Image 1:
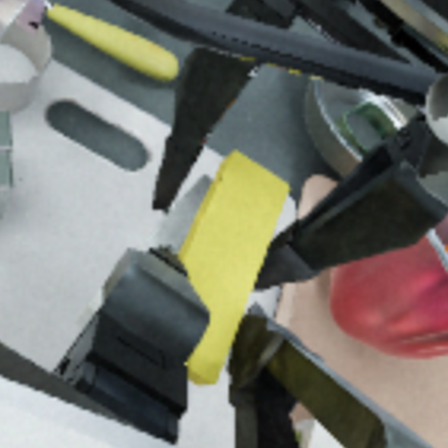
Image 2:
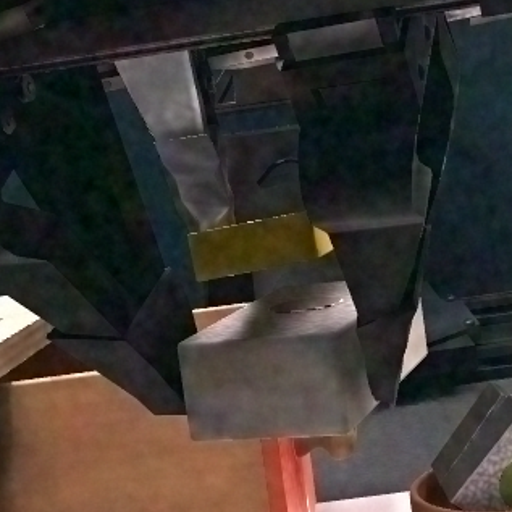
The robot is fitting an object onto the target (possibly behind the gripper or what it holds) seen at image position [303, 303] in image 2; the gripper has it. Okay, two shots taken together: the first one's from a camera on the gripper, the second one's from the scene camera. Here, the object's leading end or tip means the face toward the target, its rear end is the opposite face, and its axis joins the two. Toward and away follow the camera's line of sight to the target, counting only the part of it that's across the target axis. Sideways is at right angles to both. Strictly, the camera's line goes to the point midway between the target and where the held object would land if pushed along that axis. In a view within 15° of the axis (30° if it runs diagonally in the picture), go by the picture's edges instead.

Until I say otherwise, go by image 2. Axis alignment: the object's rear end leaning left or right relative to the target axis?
left
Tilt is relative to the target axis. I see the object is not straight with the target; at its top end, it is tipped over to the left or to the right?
It is tipped to the left.
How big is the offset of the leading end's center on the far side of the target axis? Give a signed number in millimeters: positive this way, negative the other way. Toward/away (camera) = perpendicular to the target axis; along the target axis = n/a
0.7
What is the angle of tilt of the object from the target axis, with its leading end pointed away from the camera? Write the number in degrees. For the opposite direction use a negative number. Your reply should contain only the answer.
-5
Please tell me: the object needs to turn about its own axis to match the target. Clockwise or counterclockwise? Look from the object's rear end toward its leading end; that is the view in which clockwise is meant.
clockwise
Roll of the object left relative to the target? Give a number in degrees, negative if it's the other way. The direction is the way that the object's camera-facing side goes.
-13
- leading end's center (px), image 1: (213, 262)
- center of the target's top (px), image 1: (192, 266)
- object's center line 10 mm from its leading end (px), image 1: (227, 254)
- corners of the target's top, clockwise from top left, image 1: (205, 170), (278, 235), (175, 388), (87, 303)
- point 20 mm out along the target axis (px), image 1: (216, 245)
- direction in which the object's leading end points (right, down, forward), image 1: [-0.40, 0.47, 0.78]
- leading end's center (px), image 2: (281, 261)
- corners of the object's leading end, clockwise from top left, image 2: (196, 284), (252, 261), (346, 243), (319, 260)
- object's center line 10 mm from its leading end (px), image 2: (272, 218)
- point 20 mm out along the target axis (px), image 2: (290, 217)
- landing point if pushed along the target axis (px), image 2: (287, 305)
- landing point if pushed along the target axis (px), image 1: (201, 272)
